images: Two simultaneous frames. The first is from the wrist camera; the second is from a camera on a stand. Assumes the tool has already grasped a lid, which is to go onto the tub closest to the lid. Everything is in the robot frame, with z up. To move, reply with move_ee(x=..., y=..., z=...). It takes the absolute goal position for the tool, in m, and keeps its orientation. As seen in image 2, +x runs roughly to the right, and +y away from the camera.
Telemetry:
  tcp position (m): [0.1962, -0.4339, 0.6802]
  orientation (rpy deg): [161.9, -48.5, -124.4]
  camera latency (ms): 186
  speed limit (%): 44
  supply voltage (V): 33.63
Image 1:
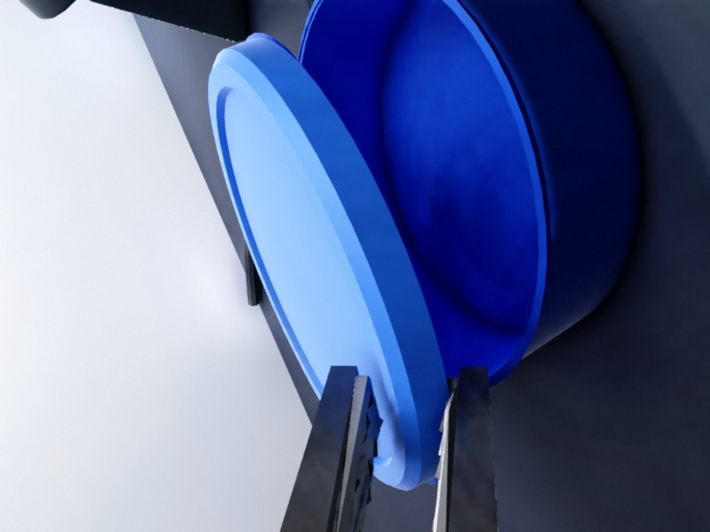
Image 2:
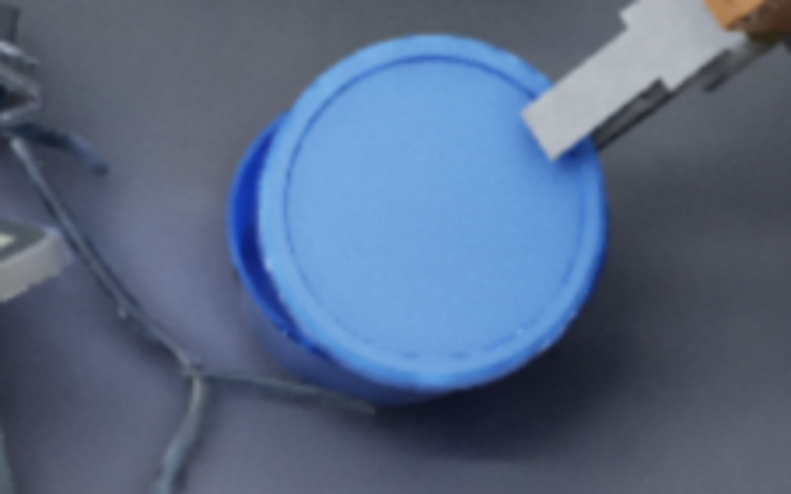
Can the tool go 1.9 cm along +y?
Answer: move_ee(x=0.1962, y=-0.4149, z=0.6802)
